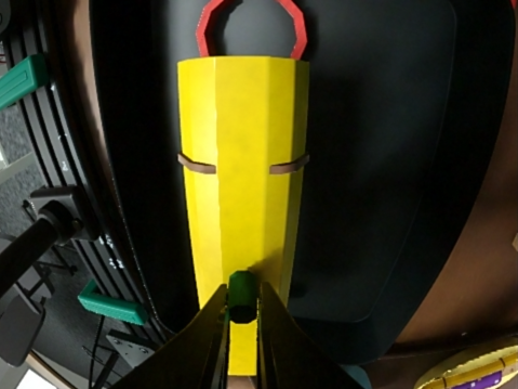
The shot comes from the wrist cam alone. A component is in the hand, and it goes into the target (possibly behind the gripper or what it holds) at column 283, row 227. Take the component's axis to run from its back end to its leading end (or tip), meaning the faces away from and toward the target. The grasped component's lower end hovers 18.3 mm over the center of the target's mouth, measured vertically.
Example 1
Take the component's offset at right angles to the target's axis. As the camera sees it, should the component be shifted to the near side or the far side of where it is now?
the near side
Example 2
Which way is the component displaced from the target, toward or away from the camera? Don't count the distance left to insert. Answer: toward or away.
away
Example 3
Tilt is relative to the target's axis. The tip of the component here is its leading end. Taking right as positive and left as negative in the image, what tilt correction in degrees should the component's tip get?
10.9°
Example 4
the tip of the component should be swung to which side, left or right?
right
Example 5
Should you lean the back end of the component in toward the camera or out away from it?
away
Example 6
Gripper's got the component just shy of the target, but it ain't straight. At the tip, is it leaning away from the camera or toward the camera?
Away
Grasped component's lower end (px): (243,248)
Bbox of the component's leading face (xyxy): [177, 63, 310, 346]
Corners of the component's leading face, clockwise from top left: (177,63), (310,63), (280,346), (206,345)
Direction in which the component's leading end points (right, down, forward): [0.02, -0.46, 0.89]
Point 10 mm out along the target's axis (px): (281,240)
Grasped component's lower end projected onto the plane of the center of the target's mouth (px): (252,224)
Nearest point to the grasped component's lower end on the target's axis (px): (279,253)
